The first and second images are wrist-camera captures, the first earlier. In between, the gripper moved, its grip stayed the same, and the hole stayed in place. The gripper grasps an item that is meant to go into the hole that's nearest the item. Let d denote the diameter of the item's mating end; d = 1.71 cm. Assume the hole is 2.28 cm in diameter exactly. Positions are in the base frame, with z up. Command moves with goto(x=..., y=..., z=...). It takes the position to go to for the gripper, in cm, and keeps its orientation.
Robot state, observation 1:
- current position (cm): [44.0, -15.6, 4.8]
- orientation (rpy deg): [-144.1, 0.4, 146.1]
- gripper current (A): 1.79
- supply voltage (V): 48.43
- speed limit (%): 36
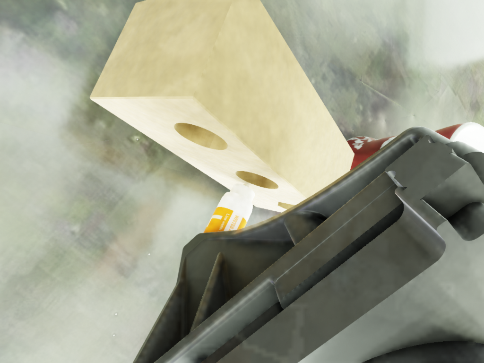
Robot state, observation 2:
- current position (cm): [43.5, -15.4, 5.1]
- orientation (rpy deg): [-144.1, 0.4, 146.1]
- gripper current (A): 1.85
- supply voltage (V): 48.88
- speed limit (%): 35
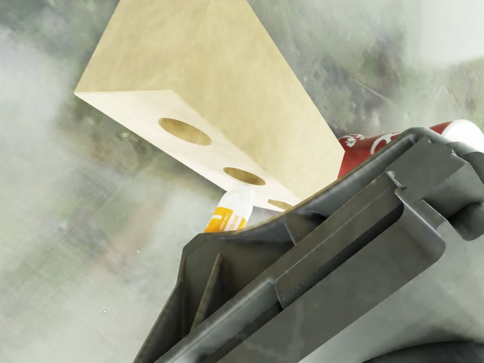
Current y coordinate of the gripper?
-15.4 cm
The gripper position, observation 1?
[44.0, -15.6, 4.8]
